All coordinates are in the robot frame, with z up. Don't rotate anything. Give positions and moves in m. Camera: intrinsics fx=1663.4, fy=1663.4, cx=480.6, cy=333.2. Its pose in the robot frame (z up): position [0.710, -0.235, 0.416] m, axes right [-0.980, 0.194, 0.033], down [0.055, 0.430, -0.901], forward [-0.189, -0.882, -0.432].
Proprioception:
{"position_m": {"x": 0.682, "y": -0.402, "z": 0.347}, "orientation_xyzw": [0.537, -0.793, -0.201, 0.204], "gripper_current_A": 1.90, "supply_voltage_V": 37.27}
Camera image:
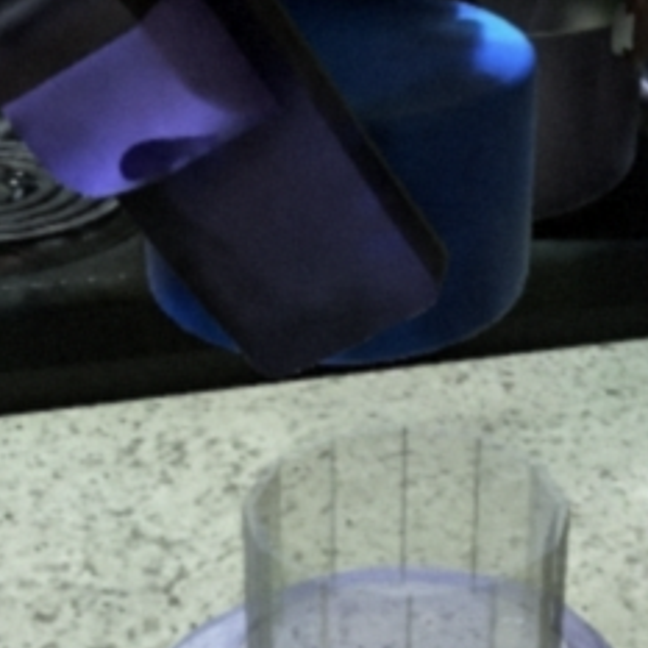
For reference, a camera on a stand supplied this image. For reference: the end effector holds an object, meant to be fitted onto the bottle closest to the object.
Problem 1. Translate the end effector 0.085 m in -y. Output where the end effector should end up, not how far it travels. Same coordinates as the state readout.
{"x": 0.682, "y": -0.487, "z": 0.347}
